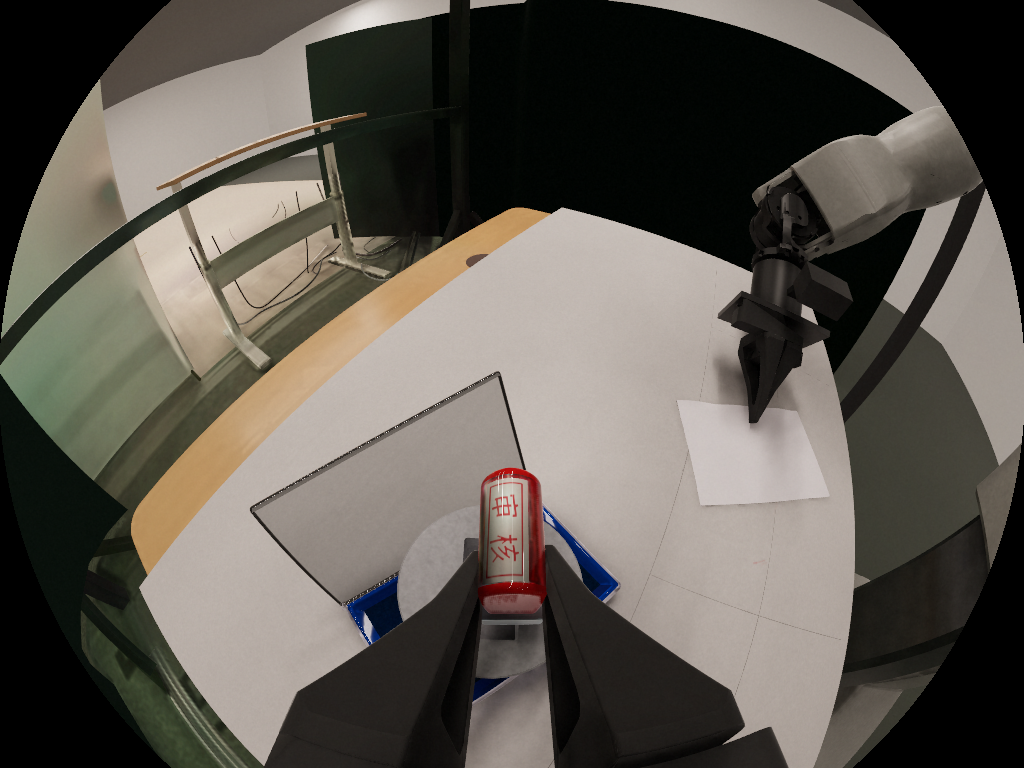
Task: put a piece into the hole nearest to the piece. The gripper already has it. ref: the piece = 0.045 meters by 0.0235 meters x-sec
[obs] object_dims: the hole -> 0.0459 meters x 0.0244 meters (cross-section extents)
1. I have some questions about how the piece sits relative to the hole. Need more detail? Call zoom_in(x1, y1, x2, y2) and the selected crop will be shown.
zoom_in(390, 480, 620, 710)
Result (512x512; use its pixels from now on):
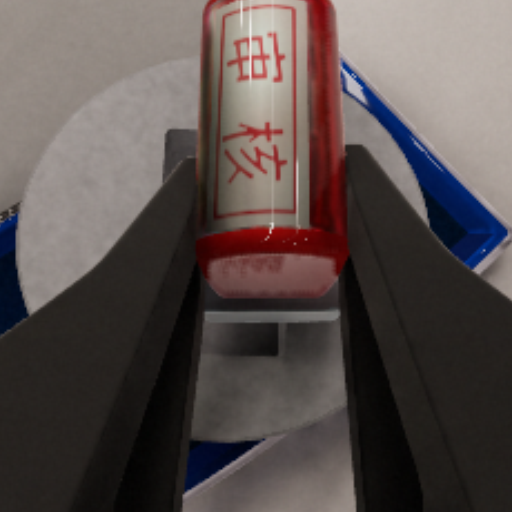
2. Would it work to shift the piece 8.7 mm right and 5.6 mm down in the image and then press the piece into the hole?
No. That move goes the wrong way. Tilt the piece's tail end 2.2° down in the image, pivoting on its lower end. Shift the piece 8.7 mm left and 5.6 mm down in the image. Then slide it straight in.
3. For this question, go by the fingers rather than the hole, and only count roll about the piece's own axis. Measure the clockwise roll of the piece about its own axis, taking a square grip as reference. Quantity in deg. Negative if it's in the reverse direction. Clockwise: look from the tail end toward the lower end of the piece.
-1.5
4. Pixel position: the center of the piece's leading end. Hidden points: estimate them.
[269, 205]
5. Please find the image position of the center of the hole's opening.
[222, 240]
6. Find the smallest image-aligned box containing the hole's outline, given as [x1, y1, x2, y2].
[151, 128, 287, 356]
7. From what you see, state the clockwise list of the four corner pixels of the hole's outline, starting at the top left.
[166, 128], [287, 132], [285, 356], [151, 351]
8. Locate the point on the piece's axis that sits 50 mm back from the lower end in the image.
[271, 110]
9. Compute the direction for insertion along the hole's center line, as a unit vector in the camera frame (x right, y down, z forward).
[-0.04, 0.68, 0.73]
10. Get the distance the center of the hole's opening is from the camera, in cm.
15.8 cm
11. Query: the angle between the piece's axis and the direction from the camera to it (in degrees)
14.4°
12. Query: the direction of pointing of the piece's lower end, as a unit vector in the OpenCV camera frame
[-0.01, 0.71, 0.71]
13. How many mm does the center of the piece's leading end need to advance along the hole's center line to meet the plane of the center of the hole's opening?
Can't tell exactly when looking along the axis: about 0 to 17 mm. A look from the side would settle it.
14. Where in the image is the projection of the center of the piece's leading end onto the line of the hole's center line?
[221, 233]
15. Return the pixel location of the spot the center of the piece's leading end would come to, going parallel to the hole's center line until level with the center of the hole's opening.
[268, 213]
